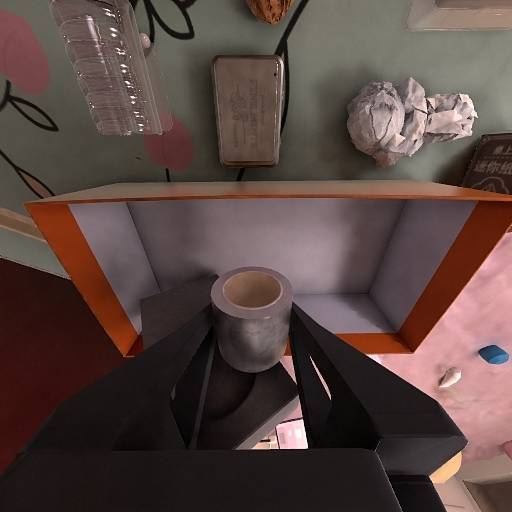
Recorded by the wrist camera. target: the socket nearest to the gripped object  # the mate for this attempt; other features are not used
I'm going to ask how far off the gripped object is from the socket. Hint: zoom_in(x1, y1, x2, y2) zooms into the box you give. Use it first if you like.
zoom_in(140, 260, 380, 500)
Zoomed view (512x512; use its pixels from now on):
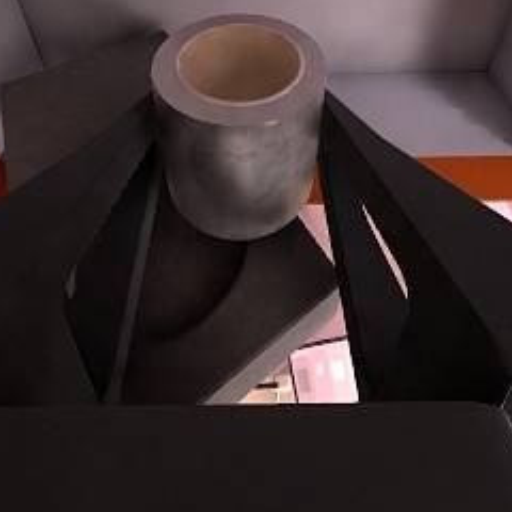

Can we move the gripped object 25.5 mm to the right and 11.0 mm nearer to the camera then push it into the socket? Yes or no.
No. That move goes the wrong way. Tilt the gripped object's rear end 3 degrees nearer to the camera, pivoting on its leading end. Shift the gripped object 25.5 mm to the left and 11.0 mm nearer to the camera. Then push it straight in.
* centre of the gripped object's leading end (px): (240, 165)
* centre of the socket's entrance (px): (160, 226)
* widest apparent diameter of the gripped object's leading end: 146 px
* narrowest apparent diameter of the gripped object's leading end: 129 px
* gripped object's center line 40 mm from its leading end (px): (239, 66)
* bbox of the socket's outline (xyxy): [63, 148, 249, 344]
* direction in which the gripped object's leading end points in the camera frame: [0.00, 0.88, 0.47]
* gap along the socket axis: 4.6 mm
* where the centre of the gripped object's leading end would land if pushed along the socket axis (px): (240, 174)
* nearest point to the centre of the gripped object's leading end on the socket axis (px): (158, 217)
